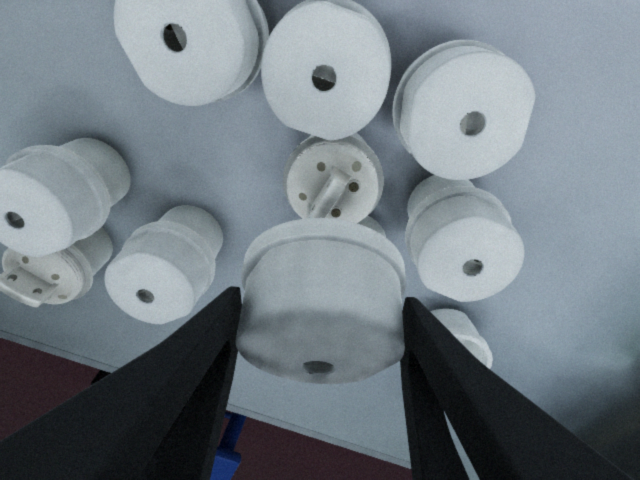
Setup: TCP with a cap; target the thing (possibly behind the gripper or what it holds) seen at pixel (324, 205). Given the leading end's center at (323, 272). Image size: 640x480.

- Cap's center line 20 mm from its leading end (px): (320, 329)
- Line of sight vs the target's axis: 25.5°
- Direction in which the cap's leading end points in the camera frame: [0.05, -0.75, 0.66]
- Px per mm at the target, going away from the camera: 2.2
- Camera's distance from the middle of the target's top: 15.8 cm
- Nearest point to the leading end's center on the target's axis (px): (315, 267)
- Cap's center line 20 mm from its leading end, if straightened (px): (318, 315)
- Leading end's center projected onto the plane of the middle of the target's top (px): (330, 210)
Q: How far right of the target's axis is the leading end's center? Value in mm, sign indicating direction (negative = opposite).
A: 2.7
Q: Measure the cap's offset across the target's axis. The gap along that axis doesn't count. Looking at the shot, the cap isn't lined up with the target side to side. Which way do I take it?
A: Left
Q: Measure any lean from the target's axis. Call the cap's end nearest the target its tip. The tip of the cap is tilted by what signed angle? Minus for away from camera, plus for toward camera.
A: +18.1°
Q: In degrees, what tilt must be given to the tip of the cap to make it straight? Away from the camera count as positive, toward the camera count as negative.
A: +18.1°
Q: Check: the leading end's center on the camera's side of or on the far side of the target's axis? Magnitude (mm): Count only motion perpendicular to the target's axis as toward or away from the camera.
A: 1.8 mm to the far side
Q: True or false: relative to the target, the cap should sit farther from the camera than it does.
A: False
